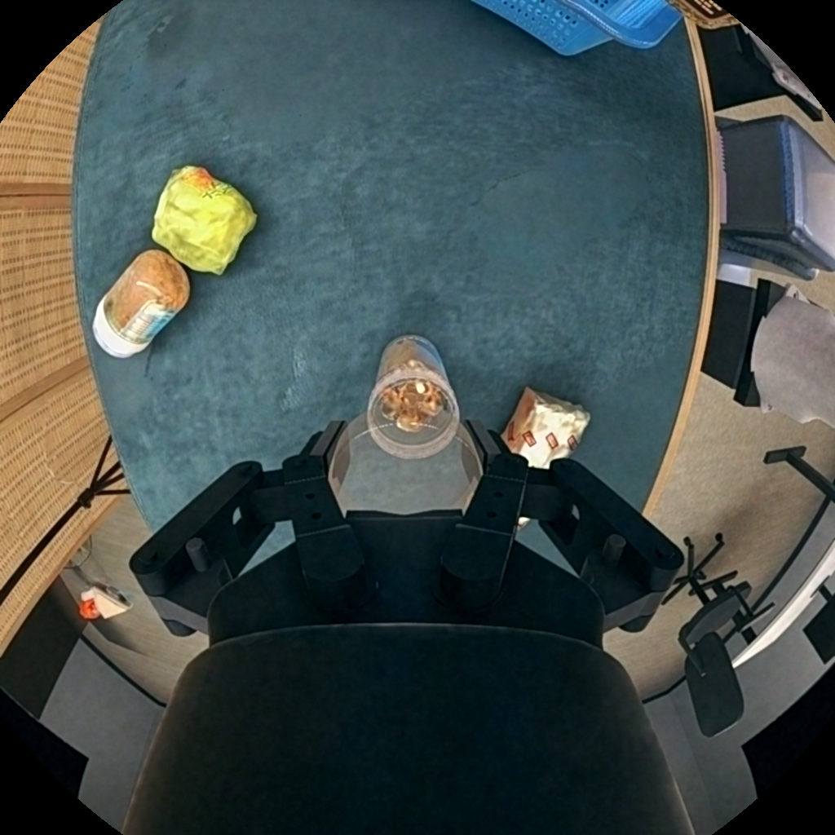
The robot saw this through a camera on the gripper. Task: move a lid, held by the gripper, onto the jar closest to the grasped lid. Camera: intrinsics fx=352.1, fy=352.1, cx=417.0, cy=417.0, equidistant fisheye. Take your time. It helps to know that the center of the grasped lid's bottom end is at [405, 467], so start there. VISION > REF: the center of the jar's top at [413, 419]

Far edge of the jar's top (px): [414, 459]
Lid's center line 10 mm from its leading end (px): [405, 482]
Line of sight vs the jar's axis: 26 deg
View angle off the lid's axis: 34 deg
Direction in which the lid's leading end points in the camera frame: [-0.04, -0.44, 0.90]
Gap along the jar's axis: 74.9 mm
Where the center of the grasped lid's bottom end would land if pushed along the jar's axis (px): [405, 393]
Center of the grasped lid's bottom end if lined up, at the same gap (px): [417, 500]
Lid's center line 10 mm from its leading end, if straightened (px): [405, 482]

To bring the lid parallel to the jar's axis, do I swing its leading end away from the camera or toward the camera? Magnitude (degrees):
0 deg

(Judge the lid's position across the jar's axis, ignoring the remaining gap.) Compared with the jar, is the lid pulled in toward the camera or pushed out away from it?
Pulled in

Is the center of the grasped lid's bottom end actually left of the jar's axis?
Yes

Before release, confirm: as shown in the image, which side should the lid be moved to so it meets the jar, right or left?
Right
